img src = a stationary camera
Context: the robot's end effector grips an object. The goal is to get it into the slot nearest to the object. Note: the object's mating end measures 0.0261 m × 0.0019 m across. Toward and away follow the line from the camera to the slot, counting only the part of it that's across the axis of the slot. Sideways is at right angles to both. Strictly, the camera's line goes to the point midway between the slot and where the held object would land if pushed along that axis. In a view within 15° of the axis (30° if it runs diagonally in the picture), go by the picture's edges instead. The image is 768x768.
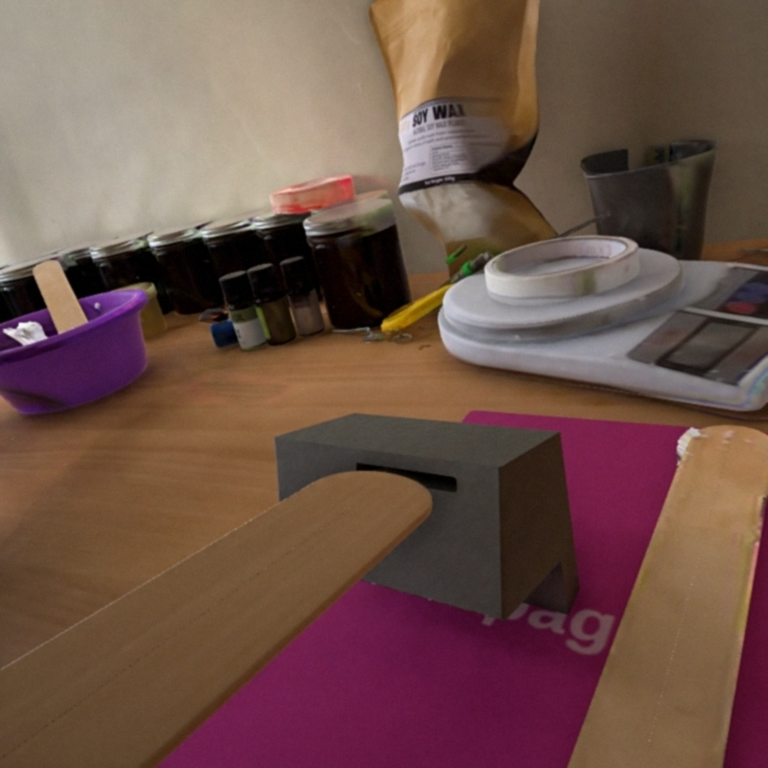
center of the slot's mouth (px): (403, 476)
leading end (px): (397, 477)
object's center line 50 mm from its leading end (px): (235, 592)
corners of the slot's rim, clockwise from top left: (355, 462), (456, 477), (457, 493), (356, 476)
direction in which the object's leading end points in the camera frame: [0.50, -0.21, 0.84]
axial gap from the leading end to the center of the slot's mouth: 8.6 mm
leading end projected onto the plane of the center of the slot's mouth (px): (418, 467)
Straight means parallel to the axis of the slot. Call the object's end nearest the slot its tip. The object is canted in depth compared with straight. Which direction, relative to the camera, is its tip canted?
Away from the camera
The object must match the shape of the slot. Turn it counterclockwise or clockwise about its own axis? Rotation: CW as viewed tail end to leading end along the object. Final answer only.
counterclockwise
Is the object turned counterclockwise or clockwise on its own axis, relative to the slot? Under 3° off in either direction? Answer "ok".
clockwise
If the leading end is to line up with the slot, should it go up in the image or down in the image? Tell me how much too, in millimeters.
down, 0.3 mm
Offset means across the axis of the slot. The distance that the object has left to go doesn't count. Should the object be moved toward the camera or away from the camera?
away from the camera
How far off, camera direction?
5.0 mm too close to the camera.
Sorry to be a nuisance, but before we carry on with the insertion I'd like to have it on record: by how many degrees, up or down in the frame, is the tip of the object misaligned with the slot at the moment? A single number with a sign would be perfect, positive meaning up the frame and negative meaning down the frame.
+6°
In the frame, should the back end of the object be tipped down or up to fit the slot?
up
